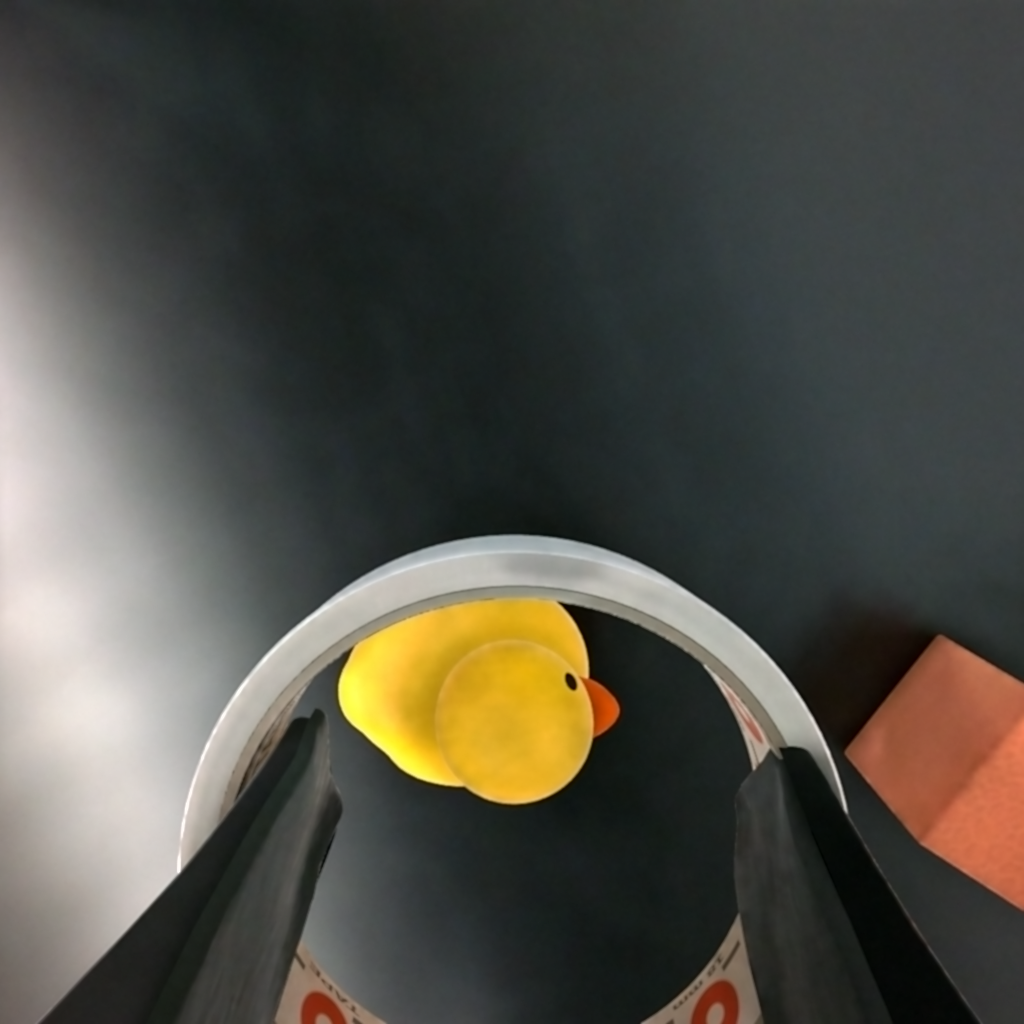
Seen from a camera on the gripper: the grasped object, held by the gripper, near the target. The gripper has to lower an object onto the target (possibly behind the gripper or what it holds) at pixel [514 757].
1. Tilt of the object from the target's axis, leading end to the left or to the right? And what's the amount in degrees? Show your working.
Leading end at (515,821)
10 mm back along its center line: (517,856)
If it were straight, that would be at (516,863)
The difference has a component of 0.7 px to the right
At about 7.06 px/mm, that's 0.7 / 7.06 = 0.1 mm
Its rear end leans asin(0.1 / 10) = 1° that way, so its leading end points to the left
=> Left, 1°

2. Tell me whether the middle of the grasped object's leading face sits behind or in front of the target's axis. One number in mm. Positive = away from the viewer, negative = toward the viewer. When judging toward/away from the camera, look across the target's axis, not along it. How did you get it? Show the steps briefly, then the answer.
Leading end at (515,821), target at (514,757)
Gap along the axis ≈ 6.7 mm
Pushed straight on, it lands at (514,796)
Its miss has a component of 39.4 px away from the viewer
Scale that way ≈ 5.61 px/mm
Offset = 39.4 / 5.61 = 7.0 mm
=> 7.0

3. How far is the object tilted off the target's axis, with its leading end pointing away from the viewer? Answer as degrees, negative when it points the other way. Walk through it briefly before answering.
Leading end at (515,821)
10 mm back along its center line: (517,856)
If it were straight, that would be at (516,863)
The difference has a component of 7.0 px toward the viewer
At about 6.34 px/mm, that's 7.0 / 6.34 = 1.1 mm
Its rear end leans asin(1.1 / 10) = 6° that way, so its leading end points away from the viewer
=> 6

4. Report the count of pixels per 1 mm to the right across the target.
6.1

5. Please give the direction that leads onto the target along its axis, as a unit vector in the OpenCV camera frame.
[-0.01, -0.18, 0.98]

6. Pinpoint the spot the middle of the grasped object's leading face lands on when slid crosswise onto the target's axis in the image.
(515,779)
